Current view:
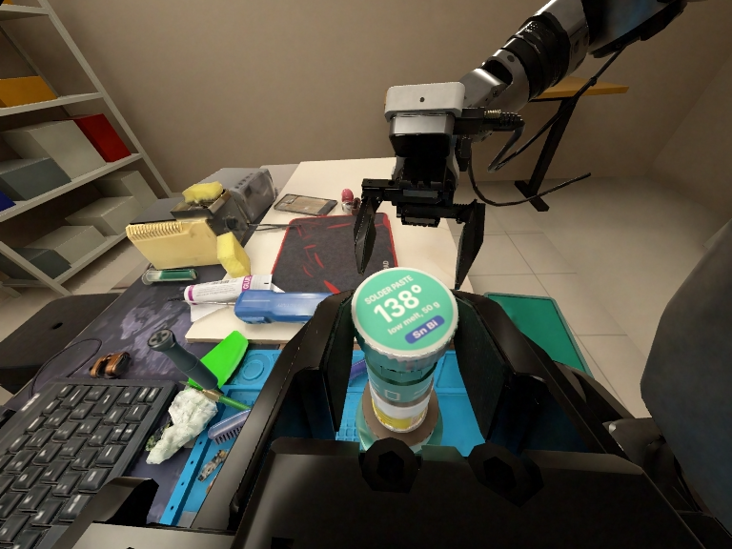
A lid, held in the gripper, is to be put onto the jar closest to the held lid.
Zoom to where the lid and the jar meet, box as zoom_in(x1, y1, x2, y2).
zoom_in(310, 250, 470, 410)
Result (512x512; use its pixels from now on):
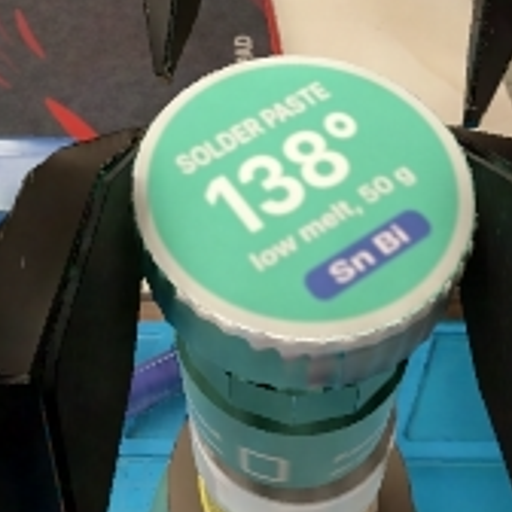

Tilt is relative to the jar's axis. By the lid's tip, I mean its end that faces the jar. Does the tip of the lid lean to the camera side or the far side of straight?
It leans to the far side, by 5°.

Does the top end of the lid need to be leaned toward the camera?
No

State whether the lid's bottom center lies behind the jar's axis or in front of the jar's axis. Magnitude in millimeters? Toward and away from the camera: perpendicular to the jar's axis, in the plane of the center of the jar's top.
3 mm in front

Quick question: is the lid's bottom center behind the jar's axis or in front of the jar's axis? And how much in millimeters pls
3 mm in front
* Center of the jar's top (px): (292, 282)
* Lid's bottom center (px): (294, 233)
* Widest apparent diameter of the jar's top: 236 px
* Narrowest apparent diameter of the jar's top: 202 px
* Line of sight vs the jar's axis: 32 degrees

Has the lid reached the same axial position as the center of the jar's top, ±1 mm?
No
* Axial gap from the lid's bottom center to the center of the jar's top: 16 mm
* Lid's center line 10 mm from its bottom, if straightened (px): (298, 181)
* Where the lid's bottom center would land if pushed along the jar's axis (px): (290, 303)
